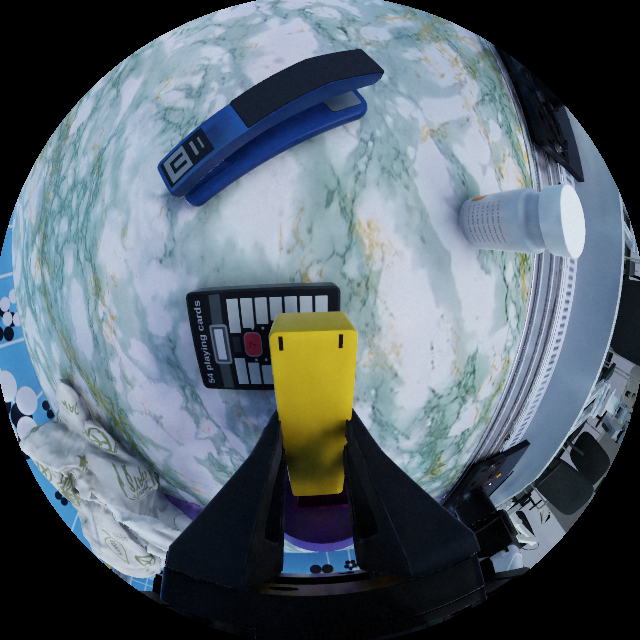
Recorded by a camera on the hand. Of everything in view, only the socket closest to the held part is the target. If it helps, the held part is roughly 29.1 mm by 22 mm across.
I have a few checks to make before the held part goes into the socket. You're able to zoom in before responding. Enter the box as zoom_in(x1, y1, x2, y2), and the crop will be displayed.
zoom_in(200, 300, 410, 510)
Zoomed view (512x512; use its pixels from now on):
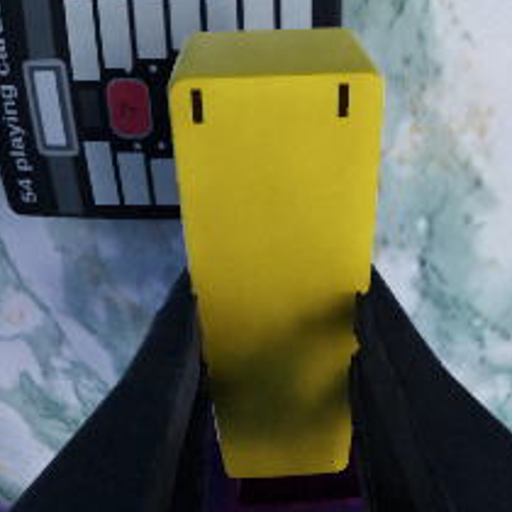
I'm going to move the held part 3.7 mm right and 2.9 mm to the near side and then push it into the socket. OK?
Yes. It's already straight, so go ahead.
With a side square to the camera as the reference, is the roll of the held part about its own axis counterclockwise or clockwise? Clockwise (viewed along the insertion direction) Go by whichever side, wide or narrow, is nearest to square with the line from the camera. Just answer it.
counterclockwise
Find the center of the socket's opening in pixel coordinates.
(299, 462)
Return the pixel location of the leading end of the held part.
(283, 442)
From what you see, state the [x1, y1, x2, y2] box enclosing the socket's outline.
[236, 420, 369, 505]
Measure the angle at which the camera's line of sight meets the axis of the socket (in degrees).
29.5 deg
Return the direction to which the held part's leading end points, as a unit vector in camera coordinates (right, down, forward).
[0.01, 0.95, 0.31]
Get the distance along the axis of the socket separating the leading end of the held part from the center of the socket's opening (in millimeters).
6.1 mm
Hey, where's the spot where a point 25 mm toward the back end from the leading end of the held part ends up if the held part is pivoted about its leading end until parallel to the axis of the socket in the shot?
(281, 386)
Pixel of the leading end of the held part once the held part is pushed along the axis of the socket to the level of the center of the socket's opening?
(284, 453)
